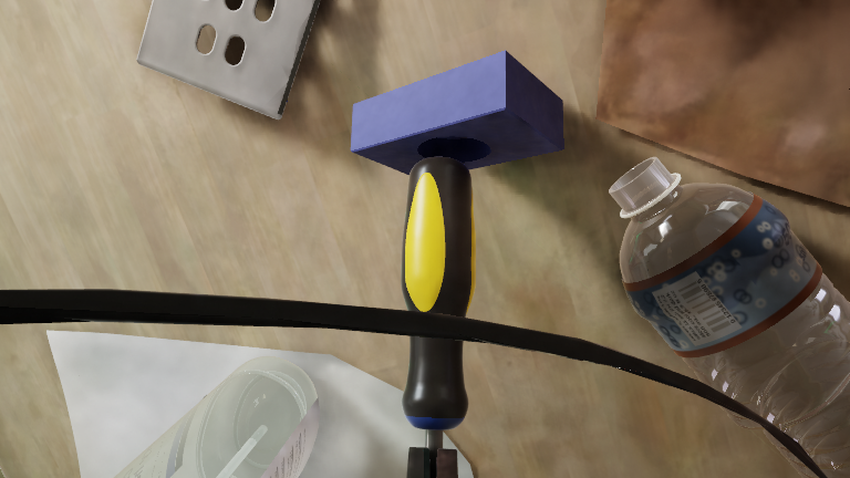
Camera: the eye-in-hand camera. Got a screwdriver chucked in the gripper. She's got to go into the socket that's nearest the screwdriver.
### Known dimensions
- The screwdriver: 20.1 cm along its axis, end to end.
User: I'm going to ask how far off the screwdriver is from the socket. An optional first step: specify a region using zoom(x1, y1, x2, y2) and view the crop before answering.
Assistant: zoom(270, 50, 590, 370)
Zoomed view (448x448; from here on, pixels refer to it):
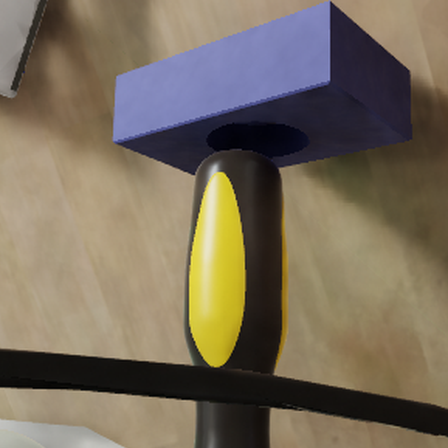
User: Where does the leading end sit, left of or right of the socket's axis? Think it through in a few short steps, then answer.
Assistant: Leading end at (238, 157), socket at (257, 141)
Gap along the axis ≈ 4.7 mm
Pushed straight in, it lands at (238, 141)
Its miss has a component of 18.5 px left
Scale that way ≈ 3.58 px/mm
Offset = 18.5 / 3.58 = 5.2 mm
Answer: left
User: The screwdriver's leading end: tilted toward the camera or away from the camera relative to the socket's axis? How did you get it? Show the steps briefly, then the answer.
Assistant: If it were straight, the screwdriver would be seen about 71° from end-on
It's seen about 67° from end-on
Its back end leans 71 - 67 = 4° toward the camera, so its leading end points away from the camera
Answer: away
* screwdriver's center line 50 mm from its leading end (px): (234, 335)
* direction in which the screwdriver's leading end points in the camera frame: [0.03, -0.97, 0.26]
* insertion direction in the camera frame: [0.02, -0.98, 0.19]
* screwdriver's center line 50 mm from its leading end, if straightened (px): (235, 336)
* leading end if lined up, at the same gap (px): (257, 157)
